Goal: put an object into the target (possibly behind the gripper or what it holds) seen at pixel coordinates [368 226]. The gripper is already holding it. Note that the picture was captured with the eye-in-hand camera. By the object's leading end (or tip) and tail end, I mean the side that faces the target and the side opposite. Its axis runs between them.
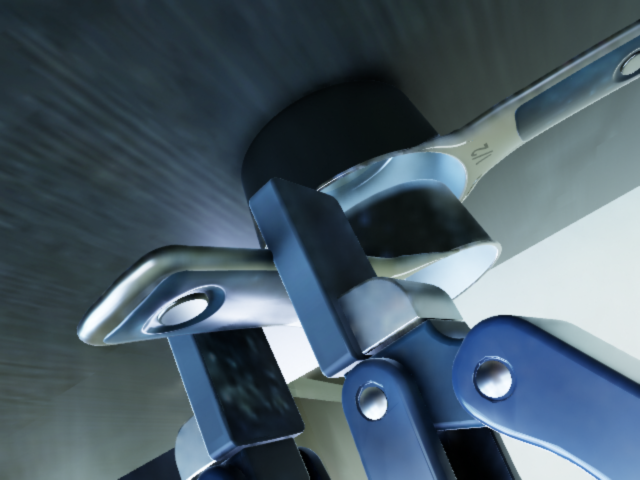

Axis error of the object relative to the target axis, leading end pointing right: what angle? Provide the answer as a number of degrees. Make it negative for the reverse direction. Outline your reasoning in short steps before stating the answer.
Leading end at [371, 232]
10 mm back along its center line: [387, 258]
If it were straight, that would be at [385, 258]
The difference has a component of 2.0 px right
At about 3.29 px/mm, that's 2.0 / 3.29 = 0.6 mm
Its tail end leans asin(0.6 / 10) = 3° that way, so its leading end points left
So: -3
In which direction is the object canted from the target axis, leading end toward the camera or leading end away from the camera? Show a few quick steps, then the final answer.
If it were straight, the object would be seen about 66° from end-on
It's seen about 69° from end-on
Its tail end leans 69 - 66 = 3° away from the camera, so its leading end points toward the camera
So: toward
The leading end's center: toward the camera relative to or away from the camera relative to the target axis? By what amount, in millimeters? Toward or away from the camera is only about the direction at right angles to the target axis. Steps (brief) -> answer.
Leading end at [371, 232], target at [368, 226]
Gap along the axis ≈ 4.8 mm
Pushed straight in, it lands at [365, 220]
Its miss has a component of 7.2 px toward the camera
Scale that way ≈ 1.35 px/mm
Offset = 7.2 / 1.35 = 5.3 mm
So: toward, 5.3 mm
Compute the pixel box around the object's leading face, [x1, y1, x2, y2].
[295, 176, 445, 280]
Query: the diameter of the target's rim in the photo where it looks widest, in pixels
217 px
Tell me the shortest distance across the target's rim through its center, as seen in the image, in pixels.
93 px
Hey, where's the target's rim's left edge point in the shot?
[274, 276]
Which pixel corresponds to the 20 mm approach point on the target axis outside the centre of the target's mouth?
[396, 278]
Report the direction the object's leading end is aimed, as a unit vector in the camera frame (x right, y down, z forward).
[-0.46, -0.80, 0.39]
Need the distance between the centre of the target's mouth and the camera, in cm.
18.8 cm
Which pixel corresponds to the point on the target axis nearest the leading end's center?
[375, 238]
